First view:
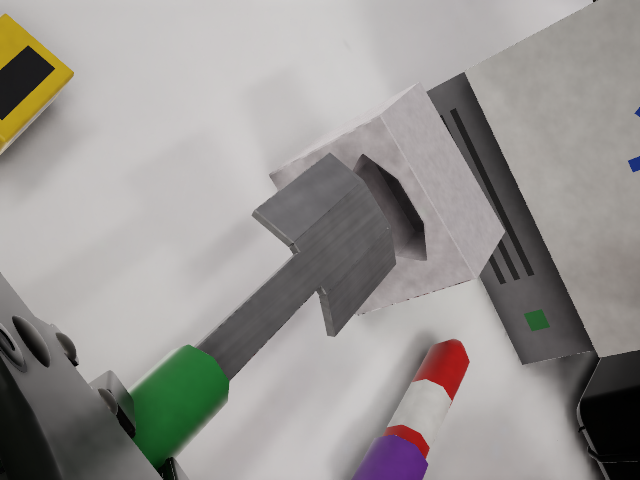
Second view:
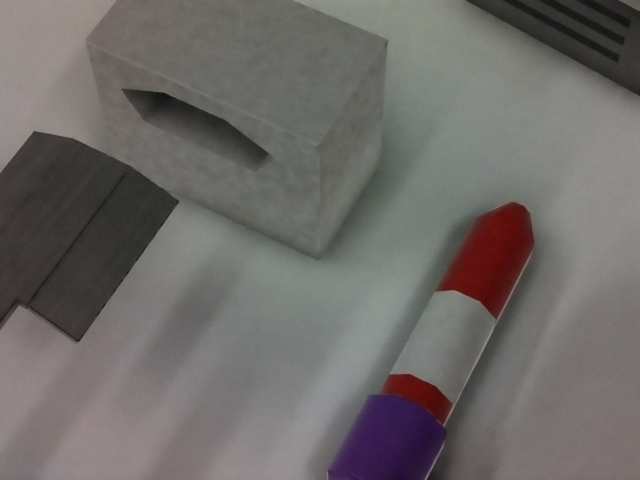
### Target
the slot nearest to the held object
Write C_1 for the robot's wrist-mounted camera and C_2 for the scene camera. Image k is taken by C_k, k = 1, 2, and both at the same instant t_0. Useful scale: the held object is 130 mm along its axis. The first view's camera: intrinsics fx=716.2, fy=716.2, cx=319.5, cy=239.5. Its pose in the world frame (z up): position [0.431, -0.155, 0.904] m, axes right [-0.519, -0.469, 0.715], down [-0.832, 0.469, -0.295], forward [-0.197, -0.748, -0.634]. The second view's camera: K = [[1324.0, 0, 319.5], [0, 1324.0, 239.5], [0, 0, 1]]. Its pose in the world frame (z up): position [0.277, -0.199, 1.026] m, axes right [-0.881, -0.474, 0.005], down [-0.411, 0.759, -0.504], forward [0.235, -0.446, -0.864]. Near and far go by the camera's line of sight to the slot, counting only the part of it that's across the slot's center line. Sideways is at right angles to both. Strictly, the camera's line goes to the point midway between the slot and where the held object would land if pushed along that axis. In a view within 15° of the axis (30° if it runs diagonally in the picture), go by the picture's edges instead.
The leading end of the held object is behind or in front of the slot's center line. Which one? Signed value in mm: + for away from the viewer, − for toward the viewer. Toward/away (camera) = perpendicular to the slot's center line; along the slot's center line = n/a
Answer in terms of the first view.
-8.4
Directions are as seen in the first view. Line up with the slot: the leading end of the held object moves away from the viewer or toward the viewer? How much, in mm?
8.4 mm away
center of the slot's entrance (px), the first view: [391, 209]
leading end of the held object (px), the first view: [359, 210]
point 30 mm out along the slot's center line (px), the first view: [349, 255]
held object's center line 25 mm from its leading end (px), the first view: [317, 251]
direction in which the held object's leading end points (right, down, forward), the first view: [0.49, -0.46, 0.74]
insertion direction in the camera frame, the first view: [0.47, -0.47, 0.75]
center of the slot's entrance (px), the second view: [196, 126]
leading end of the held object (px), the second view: [106, 168]
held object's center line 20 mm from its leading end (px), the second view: [53, 238]
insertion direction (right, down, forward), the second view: [0.47, -0.76, 0.45]
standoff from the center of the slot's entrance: 22.1 mm
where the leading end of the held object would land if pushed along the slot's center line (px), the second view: [160, 96]
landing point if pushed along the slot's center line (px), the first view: [390, 179]
